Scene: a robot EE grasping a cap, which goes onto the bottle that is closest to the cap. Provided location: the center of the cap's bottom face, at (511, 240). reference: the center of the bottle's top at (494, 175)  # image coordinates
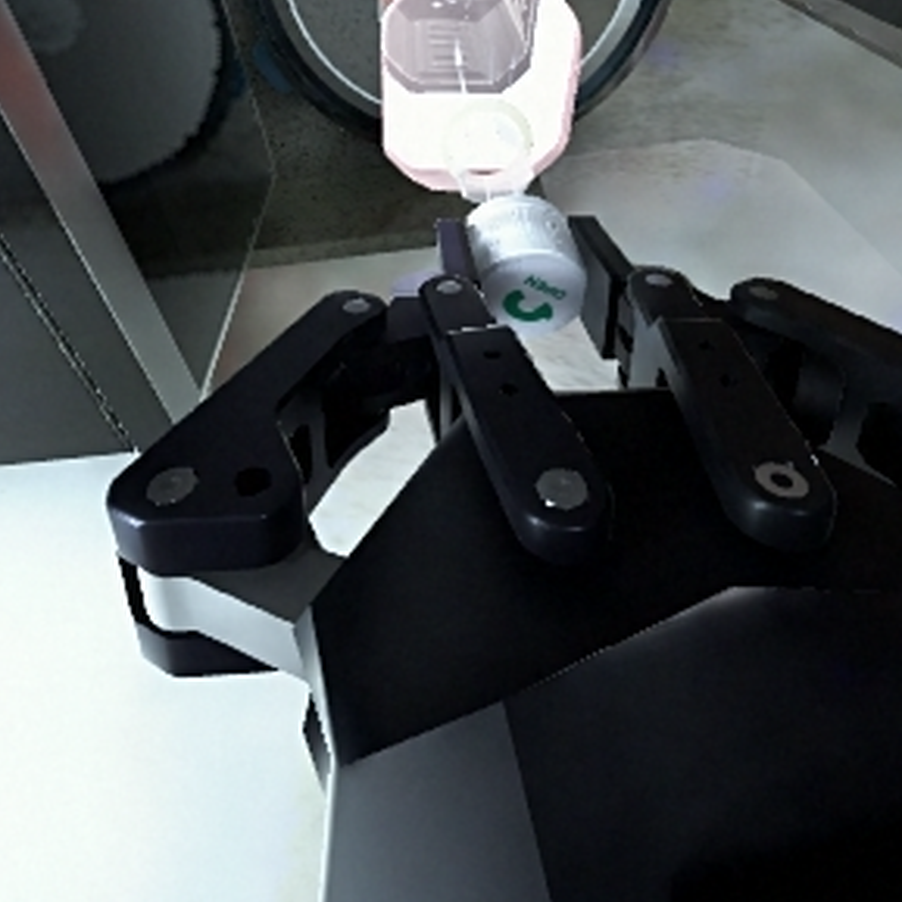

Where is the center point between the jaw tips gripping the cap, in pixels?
(513, 251)

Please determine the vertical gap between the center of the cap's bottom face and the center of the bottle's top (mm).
31.8

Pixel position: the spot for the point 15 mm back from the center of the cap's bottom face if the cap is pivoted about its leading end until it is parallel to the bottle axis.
(519, 276)

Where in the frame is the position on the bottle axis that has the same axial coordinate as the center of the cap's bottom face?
(508, 235)

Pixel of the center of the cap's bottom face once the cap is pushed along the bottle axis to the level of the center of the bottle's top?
(497, 180)

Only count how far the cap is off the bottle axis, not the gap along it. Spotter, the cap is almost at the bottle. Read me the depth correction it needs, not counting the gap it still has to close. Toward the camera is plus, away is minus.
+2.0 mm

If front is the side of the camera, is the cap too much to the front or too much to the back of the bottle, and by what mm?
Too much to the back, 2.0 mm.
